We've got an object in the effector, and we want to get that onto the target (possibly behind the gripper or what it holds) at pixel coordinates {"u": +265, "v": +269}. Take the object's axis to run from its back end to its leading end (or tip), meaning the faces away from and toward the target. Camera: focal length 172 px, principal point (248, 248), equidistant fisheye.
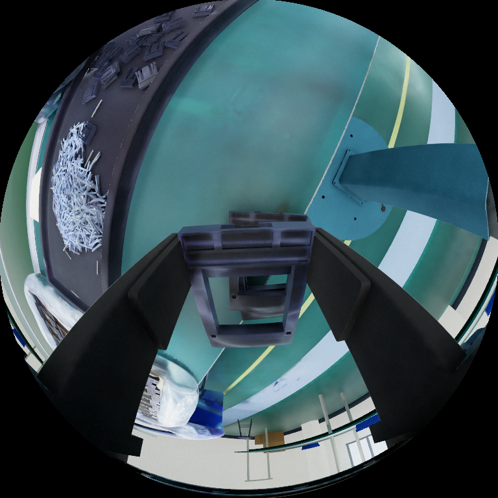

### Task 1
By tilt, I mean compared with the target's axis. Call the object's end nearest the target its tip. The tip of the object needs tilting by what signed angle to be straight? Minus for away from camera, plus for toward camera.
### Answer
-7°

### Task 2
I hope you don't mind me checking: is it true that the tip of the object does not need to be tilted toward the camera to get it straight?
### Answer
Yes

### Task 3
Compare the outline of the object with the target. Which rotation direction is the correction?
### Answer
Clockwise

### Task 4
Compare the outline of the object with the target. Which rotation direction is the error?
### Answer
Counterclockwise

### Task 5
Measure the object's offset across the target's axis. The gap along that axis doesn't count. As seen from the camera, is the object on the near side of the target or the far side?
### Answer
near

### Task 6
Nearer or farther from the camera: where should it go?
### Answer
farther

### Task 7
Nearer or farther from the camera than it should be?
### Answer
nearer

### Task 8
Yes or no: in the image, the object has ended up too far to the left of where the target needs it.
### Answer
Yes
